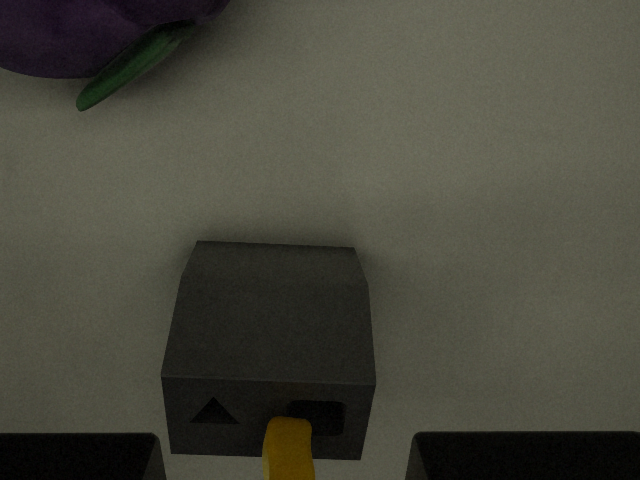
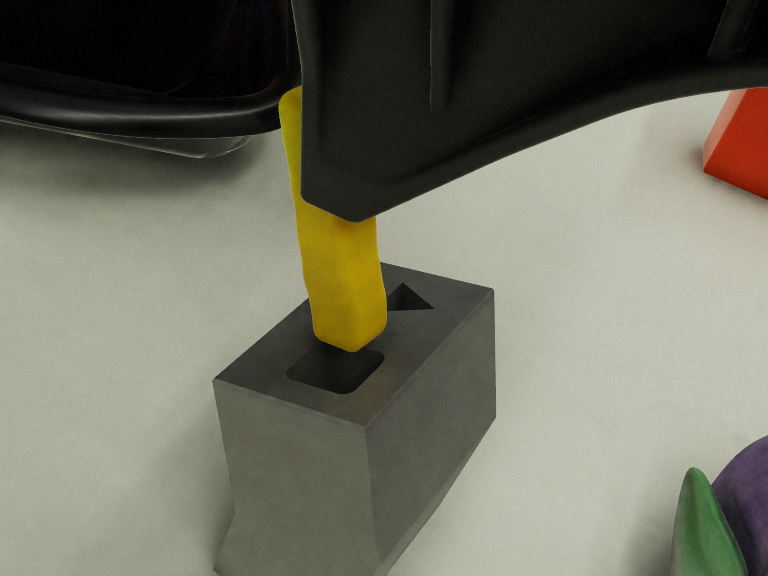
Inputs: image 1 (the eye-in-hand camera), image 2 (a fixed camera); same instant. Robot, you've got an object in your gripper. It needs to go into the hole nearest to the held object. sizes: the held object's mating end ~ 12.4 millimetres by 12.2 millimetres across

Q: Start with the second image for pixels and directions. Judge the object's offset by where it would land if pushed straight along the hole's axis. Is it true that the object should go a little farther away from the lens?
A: No
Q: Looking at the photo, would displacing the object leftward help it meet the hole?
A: Yes
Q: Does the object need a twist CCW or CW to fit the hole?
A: It needs a 7° twist CCW.
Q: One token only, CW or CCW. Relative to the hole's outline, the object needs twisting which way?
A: CCW
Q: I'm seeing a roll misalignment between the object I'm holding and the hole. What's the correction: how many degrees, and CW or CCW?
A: 7° CCW
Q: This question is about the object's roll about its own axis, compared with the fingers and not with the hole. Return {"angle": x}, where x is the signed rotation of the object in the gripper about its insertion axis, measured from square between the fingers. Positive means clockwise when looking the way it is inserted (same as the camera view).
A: {"angle": 10}
